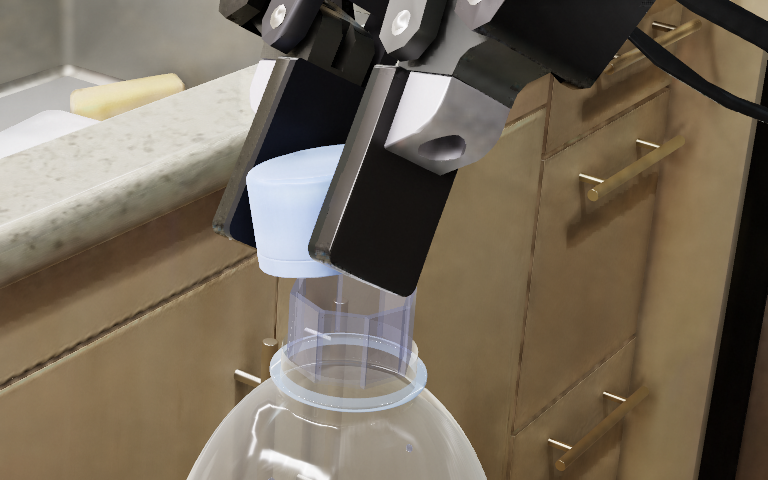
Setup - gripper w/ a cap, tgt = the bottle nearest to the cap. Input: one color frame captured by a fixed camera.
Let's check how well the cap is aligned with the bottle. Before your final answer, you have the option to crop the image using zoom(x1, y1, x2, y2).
zoom(190, 100, 470, 380)
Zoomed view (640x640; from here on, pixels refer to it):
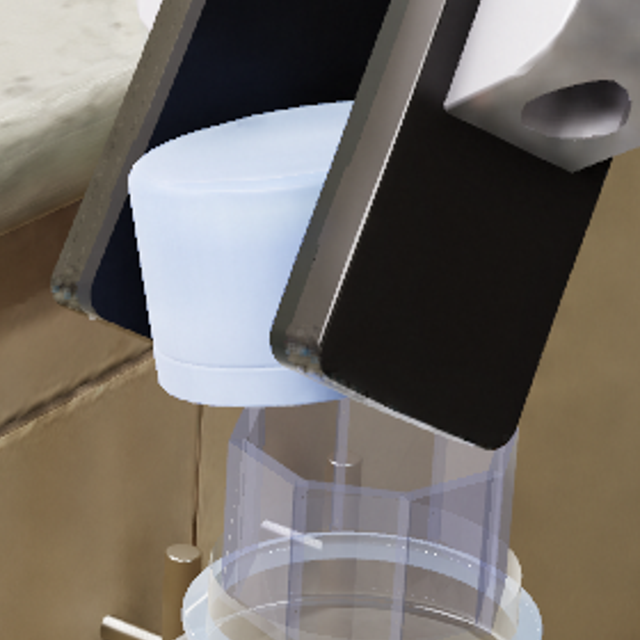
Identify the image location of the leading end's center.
[336, 352]
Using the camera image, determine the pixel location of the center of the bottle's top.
[375, 434]
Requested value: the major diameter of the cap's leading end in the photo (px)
358 px
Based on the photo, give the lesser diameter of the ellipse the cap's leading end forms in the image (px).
92 px
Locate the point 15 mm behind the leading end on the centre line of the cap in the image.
[307, 180]
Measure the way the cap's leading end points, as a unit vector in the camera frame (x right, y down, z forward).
[0.15, 0.96, 0.25]
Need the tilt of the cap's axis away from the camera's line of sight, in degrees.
75 degrees
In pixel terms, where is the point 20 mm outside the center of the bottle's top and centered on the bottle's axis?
[390, 212]
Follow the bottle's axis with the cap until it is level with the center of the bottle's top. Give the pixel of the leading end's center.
[332, 406]
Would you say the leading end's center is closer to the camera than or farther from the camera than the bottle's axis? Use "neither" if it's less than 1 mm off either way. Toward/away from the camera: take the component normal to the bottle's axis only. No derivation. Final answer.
farther
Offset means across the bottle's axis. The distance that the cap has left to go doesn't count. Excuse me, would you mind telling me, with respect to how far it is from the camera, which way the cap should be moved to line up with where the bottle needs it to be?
Nearer the camera
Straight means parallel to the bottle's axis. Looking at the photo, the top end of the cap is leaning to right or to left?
left
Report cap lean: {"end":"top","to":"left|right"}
{"end":"top","to":"left"}
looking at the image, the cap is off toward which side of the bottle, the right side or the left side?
the left side
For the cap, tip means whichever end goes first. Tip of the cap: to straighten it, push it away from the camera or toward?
Away
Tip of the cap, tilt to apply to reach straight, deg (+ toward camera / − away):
-9°
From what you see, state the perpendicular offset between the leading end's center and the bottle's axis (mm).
6.2 mm
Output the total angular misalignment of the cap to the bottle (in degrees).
15 degrees
